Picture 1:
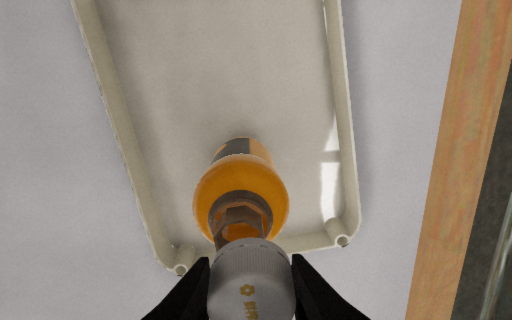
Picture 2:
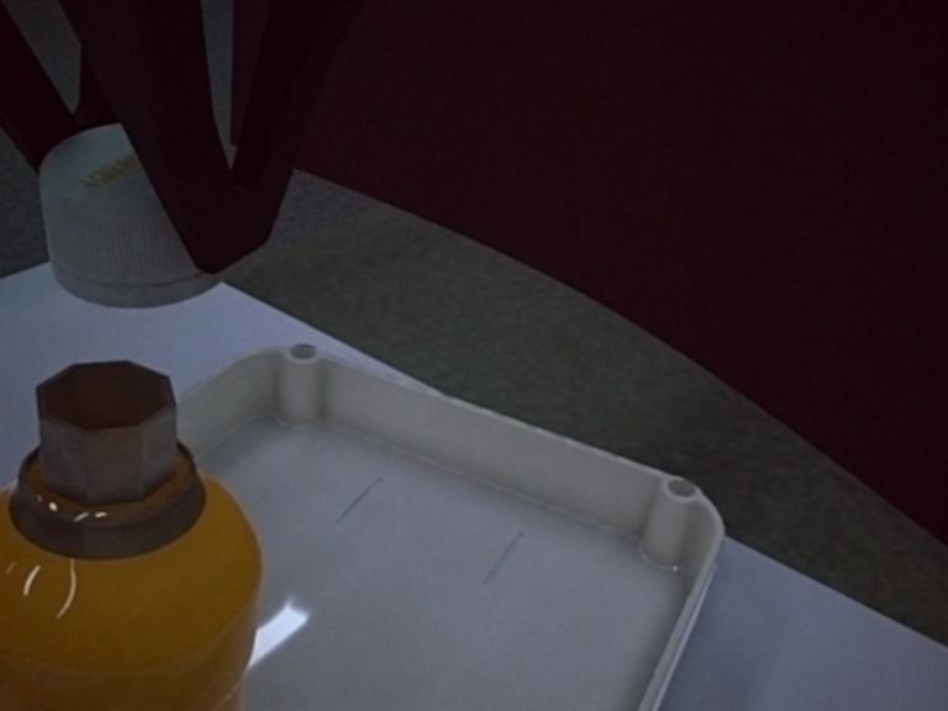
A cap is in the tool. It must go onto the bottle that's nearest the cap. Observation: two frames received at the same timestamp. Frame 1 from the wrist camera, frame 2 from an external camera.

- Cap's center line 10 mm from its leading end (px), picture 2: (139, 208)
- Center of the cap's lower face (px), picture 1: (250, 269)
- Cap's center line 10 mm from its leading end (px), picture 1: (251, 289)
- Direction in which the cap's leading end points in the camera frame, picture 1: [-0.03, -0.39, 0.92]
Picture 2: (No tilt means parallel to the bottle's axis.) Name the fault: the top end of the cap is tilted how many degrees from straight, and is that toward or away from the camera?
4 degrees toward the camera
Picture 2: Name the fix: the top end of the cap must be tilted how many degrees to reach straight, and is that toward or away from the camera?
4 degrees away from the camera
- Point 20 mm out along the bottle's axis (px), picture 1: (238, 268)
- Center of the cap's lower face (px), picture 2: (146, 259)
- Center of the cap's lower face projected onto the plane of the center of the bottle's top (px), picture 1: (250, 232)
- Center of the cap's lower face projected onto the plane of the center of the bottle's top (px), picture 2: (148, 395)
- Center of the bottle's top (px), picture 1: (239, 243)
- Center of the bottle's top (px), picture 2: (106, 395)
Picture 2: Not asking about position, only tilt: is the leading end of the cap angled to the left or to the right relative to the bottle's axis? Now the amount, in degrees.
5° right
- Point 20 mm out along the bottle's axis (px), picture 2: (102, 300)
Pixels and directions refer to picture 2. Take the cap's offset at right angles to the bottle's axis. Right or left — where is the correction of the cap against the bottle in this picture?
Left
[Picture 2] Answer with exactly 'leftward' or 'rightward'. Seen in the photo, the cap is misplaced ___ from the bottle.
rightward
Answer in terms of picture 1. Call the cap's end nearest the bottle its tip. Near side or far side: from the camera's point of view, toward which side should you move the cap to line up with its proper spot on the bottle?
Far side
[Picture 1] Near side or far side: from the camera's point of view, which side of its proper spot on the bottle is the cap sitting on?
Near side
